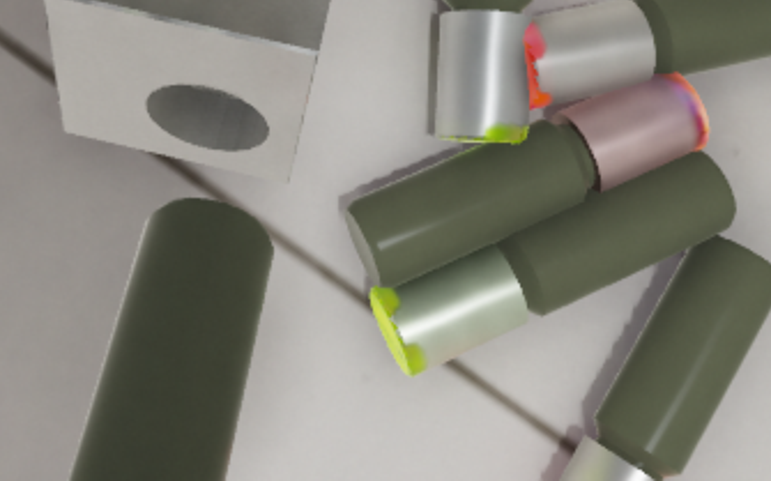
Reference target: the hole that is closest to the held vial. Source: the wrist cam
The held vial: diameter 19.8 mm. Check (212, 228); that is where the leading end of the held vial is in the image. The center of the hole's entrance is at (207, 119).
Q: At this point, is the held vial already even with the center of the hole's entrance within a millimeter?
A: no
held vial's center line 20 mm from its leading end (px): (180, 354)
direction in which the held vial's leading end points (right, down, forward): [0.19, -0.76, 0.63]
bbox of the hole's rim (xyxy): [145, 84, 269, 151]
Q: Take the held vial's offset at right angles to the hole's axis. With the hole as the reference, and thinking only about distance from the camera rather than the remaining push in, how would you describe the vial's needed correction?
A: Further from the camera
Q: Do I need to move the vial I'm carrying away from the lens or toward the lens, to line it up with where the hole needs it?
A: I need to move it away from the lens.
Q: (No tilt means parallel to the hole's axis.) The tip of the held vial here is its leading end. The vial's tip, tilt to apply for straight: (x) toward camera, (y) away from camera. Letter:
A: x
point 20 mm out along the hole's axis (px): (177, 225)
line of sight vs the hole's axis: 62°
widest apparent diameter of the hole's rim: 128 px
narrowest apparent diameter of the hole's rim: 60 px
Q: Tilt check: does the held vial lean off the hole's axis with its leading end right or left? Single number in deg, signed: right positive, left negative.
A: 0
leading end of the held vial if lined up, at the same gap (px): (171, 243)
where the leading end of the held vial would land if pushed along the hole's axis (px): (246, 99)
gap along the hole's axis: 23.1 mm
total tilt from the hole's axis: 5°
